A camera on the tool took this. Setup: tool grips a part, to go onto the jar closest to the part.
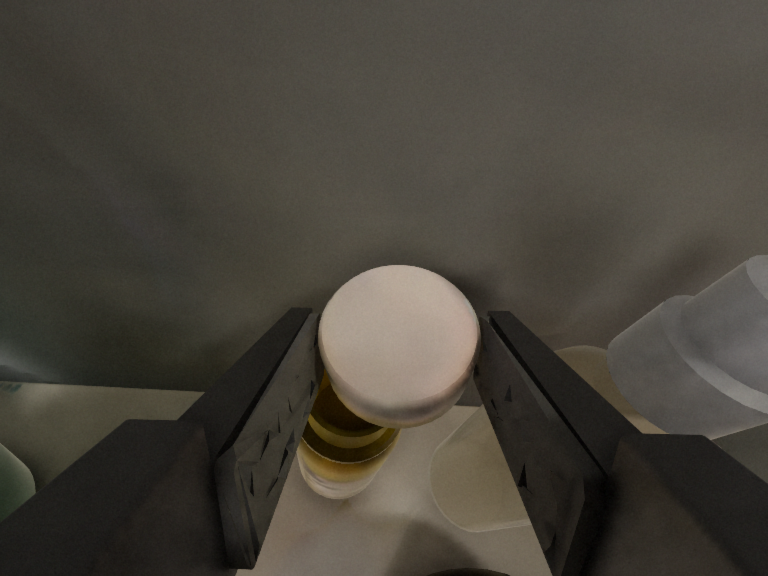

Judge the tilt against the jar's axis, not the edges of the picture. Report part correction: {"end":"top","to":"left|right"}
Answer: {"end":"top","to":"right"}
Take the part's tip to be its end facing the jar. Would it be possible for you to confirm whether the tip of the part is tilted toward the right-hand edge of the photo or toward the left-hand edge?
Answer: It is tilted toward the right-hand edge.
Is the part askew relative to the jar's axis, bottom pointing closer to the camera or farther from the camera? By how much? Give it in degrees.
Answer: 6° farther
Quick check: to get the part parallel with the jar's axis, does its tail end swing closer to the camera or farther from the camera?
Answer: Farther
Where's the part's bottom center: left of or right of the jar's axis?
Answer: Right
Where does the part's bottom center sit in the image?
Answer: (397, 355)
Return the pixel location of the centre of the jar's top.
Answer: (354, 385)
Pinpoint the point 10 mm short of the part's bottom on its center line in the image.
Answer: (398, 333)
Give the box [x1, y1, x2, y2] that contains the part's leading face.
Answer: [327, 297, 469, 430]
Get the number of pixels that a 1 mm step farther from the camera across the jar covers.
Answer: 3.7
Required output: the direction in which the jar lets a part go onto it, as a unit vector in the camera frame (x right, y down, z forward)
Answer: [-0.15, 0.63, 0.76]
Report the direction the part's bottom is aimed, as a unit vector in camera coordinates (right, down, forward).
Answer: [0.02, 0.59, 0.81]
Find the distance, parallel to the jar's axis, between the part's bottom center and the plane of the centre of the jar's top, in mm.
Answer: 18.7 mm
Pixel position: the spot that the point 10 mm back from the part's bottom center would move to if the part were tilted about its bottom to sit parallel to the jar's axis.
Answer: (407, 331)
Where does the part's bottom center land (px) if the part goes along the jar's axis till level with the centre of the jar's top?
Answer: (384, 388)
